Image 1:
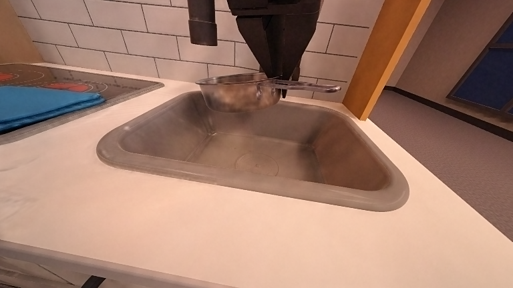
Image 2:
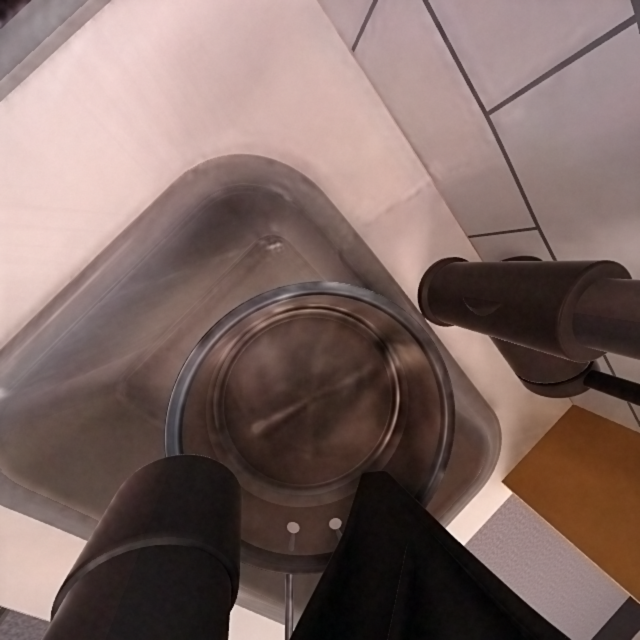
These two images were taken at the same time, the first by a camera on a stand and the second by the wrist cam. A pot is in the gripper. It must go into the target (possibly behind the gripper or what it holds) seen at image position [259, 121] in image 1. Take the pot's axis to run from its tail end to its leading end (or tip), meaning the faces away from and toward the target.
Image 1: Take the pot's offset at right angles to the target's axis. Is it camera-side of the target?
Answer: No.
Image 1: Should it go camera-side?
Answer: Yes.
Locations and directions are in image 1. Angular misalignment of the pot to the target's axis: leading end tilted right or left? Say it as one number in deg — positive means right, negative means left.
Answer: 10
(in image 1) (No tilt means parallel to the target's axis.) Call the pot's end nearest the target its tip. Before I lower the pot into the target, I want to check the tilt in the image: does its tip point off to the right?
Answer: Yes
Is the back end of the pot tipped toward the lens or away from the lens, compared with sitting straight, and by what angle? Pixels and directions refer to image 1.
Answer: Away from the lens, 5°
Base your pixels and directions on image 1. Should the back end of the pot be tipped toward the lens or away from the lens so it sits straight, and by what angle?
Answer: Toward the lens, 5°
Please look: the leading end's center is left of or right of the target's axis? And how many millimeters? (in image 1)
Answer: Left, 19 mm
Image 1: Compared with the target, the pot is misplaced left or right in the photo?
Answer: Left
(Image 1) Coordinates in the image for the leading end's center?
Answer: (244, 103)
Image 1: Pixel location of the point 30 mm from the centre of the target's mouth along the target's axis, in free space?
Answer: (262, 94)
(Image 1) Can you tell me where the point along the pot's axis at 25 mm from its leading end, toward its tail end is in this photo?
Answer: (241, 81)
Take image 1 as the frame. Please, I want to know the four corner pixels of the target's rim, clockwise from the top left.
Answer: (92, 146), (195, 89), (338, 109), (417, 199)
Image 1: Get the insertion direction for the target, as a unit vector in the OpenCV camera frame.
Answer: [-0.10, 0.83, 0.56]
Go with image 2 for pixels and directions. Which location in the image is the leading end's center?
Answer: (311, 400)
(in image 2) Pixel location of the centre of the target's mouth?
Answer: (305, 449)
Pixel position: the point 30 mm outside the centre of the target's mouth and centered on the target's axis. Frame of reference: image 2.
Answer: (319, 499)
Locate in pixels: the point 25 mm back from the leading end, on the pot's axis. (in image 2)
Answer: (321, 423)
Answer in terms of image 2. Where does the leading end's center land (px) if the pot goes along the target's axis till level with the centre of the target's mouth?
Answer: (307, 390)
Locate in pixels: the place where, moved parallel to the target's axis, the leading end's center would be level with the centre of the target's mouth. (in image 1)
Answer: (243, 110)
